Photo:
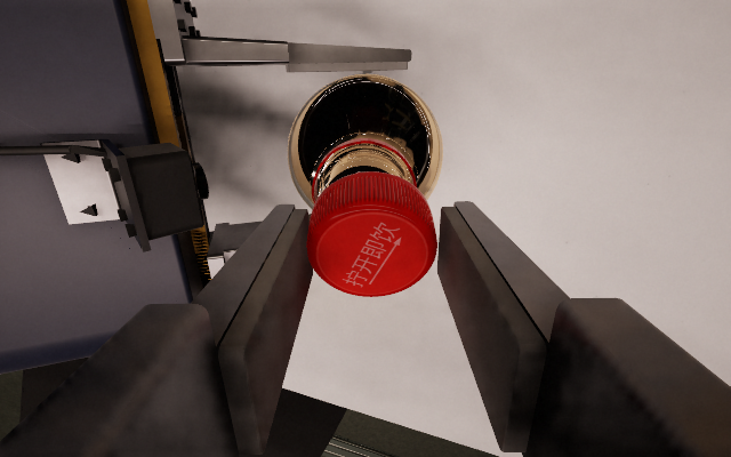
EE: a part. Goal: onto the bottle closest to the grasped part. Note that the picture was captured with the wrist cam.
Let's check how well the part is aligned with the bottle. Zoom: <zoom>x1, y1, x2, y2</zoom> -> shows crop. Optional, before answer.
<zoom>290, 120, 470, 300</zoom>
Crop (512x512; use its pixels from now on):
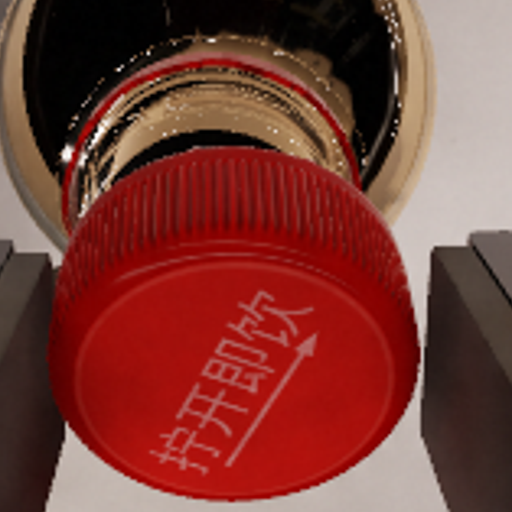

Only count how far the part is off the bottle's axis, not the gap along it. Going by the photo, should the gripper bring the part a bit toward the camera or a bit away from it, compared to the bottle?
A bit toward the camera, 2 mm.

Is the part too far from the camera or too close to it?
Too far from the camera, by 2 mm.

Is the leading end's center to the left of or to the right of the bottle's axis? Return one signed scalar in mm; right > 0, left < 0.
2

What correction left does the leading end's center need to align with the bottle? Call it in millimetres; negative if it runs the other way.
2

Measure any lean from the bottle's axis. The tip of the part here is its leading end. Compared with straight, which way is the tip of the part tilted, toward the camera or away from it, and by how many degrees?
Toward the camera, 15.6°

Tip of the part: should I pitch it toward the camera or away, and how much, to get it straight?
Away, 15.6°

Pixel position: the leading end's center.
(231, 291)

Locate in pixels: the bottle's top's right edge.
(352, 248)

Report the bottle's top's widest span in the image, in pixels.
279

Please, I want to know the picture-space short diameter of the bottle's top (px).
258

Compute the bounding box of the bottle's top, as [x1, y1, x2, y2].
[73, 112, 351, 372]

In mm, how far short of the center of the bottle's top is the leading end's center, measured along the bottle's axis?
4 mm

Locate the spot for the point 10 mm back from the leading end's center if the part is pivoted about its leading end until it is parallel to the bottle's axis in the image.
(232, 339)

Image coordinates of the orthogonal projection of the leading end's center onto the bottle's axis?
(211, 265)

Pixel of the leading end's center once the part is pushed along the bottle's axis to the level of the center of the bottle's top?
(230, 274)
